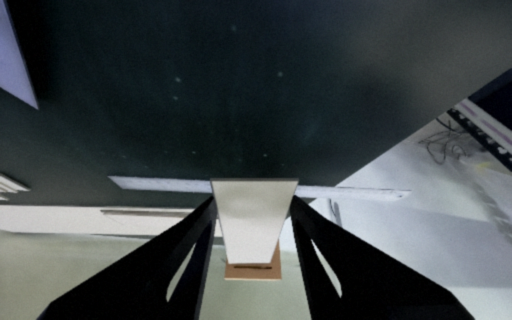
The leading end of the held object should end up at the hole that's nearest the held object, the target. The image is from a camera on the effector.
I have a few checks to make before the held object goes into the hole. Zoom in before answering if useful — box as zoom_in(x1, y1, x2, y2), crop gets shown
zoom_in(180, 170, 330, 320)
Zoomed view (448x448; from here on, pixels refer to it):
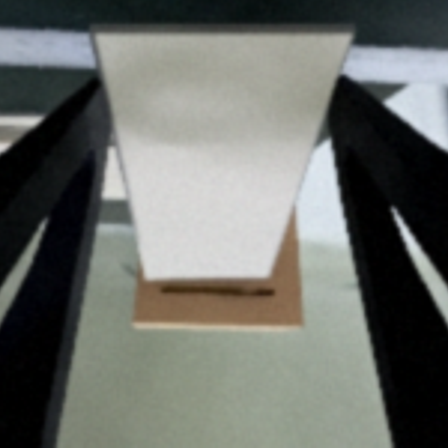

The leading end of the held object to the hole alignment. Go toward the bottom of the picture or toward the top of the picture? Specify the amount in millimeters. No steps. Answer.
Down, 2.5 mm

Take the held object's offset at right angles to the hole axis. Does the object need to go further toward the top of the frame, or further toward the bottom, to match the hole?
Further toward the bottom

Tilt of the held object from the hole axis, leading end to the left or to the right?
Right

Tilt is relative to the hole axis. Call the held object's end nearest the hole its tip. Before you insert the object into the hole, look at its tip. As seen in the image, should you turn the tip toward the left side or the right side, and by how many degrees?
The left side, 4 degrees

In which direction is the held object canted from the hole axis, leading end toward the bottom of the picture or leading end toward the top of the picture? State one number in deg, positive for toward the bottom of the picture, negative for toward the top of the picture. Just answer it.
9

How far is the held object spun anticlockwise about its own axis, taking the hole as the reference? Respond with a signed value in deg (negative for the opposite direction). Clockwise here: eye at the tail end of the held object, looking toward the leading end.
1

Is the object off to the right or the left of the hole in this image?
The left

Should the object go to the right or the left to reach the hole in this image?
The right
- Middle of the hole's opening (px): (218, 290)
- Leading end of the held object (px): (207, 276)
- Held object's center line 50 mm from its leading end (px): (210, 233)
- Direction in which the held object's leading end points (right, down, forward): [-0.05, 0.72, 0.69]

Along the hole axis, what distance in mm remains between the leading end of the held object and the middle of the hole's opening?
Hard to tell when looking along the axis: about 8 to 37 mm. A look from the side would help.
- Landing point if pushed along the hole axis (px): (202, 284)
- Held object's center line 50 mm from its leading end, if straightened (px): (219, 259)
